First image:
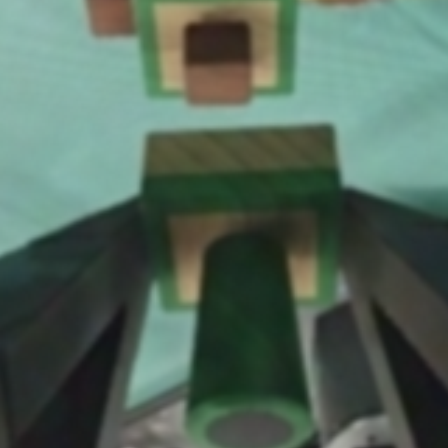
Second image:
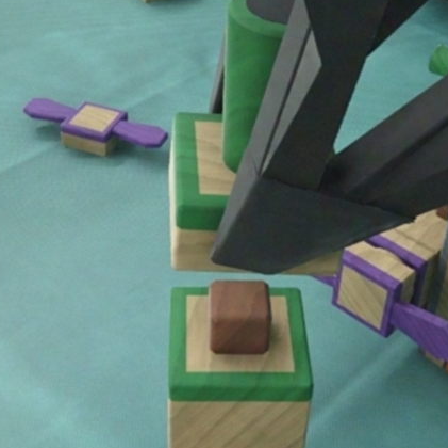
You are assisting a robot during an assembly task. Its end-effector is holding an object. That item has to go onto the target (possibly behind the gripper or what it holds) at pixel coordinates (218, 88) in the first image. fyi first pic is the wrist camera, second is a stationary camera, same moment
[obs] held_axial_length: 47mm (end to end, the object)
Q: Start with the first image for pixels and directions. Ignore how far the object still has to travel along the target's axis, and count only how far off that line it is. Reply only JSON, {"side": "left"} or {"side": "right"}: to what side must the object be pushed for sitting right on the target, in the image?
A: {"side": "left"}
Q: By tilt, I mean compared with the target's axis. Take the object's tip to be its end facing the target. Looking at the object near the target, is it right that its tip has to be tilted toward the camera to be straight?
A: Yes
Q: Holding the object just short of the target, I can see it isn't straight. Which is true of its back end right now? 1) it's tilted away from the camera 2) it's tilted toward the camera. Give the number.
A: 2
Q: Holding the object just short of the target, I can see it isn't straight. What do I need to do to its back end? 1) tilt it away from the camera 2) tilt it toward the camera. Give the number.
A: 1
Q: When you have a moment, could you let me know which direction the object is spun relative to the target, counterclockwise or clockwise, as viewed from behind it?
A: Counterclockwise
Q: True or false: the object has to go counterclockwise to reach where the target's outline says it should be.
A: False.
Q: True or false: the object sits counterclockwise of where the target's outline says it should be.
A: True.
